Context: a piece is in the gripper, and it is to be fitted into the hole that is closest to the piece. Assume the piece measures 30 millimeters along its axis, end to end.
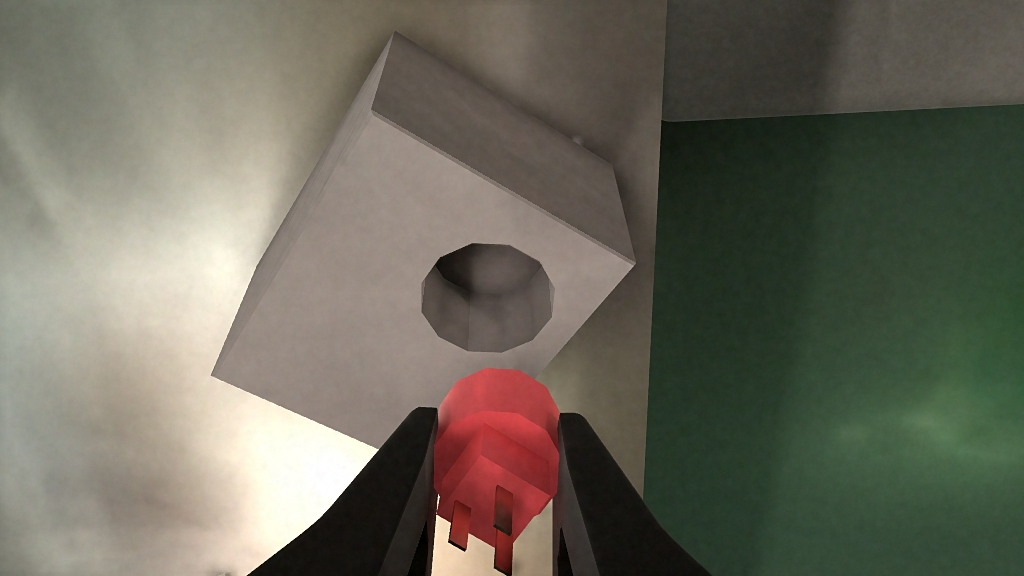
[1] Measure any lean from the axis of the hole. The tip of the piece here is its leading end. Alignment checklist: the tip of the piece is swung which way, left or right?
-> right
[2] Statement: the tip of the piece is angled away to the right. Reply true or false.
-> true
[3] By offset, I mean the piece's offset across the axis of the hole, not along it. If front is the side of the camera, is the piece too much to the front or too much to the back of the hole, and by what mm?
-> Too much to the back, 4.5 mm.
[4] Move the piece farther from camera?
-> No
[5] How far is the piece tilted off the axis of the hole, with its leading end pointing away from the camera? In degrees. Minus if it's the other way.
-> 15
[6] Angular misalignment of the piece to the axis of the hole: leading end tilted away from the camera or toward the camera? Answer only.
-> away
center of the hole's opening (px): (487, 300)
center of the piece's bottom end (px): (499, 420)
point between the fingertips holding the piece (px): (497, 445)
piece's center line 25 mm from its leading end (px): (491, 522)
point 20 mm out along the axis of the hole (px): (486, 381)
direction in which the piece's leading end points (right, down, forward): [0.02, -0.33, 0.95]
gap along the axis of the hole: 23.3 mm
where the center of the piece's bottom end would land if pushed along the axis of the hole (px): (499, 322)
